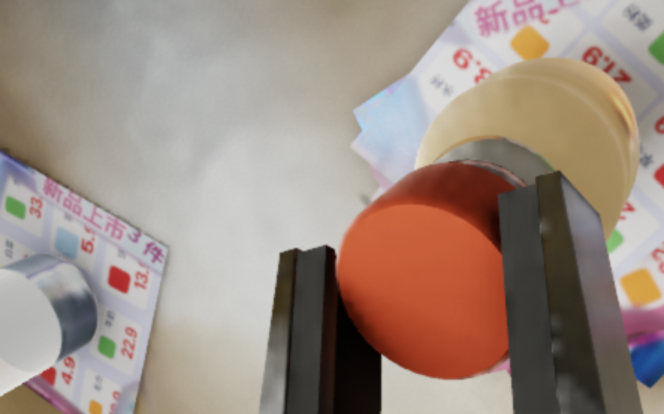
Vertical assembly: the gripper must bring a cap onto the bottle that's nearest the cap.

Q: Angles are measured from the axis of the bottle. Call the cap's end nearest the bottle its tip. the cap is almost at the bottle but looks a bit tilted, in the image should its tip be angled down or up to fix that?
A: its tip should be angled down.
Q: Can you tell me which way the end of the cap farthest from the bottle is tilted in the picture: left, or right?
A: Left
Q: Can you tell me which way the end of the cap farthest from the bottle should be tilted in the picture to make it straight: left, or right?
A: Right
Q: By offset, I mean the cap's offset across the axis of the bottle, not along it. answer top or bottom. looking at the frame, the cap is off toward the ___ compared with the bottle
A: bottom
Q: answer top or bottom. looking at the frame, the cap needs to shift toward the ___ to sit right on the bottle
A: top
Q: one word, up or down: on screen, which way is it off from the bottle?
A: down
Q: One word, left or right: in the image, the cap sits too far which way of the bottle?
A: left
